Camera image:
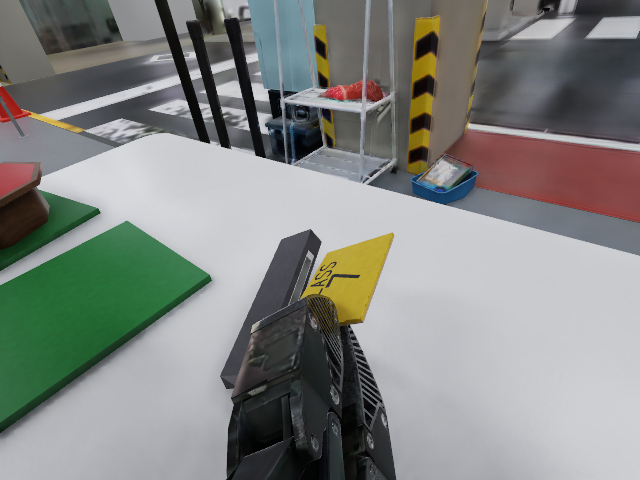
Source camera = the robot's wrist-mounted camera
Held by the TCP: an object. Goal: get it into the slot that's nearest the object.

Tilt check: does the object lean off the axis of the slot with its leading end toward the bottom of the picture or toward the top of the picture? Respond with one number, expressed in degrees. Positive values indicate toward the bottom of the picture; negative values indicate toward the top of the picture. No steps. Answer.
0.8
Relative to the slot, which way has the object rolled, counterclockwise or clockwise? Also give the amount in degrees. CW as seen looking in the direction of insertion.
Clockwise, 12.7 degrees
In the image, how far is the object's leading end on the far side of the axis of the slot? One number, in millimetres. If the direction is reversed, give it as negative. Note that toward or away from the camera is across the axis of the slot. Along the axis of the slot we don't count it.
-3.8
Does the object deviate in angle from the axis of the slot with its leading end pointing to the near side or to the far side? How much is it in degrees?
Near side, 0.4 degrees
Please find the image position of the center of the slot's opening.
[293, 302]
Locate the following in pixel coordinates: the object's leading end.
[308, 288]
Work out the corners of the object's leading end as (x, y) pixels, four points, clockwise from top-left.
[327, 252], [329, 255], [283, 335], [280, 331]
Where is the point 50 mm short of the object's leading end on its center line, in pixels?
[380, 270]
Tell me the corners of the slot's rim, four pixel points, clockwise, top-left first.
[306, 256], [311, 261], [277, 359], [270, 354]
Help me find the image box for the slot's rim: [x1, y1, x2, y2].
[270, 256, 311, 359]
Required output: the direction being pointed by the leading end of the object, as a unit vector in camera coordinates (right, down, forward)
[-0.78, 0.27, 0.57]
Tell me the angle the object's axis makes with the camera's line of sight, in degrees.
51.4 degrees
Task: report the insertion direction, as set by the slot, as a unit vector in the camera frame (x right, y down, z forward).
[-0.78, 0.25, 0.57]
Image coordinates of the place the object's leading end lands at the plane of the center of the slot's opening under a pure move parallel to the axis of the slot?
[287, 293]
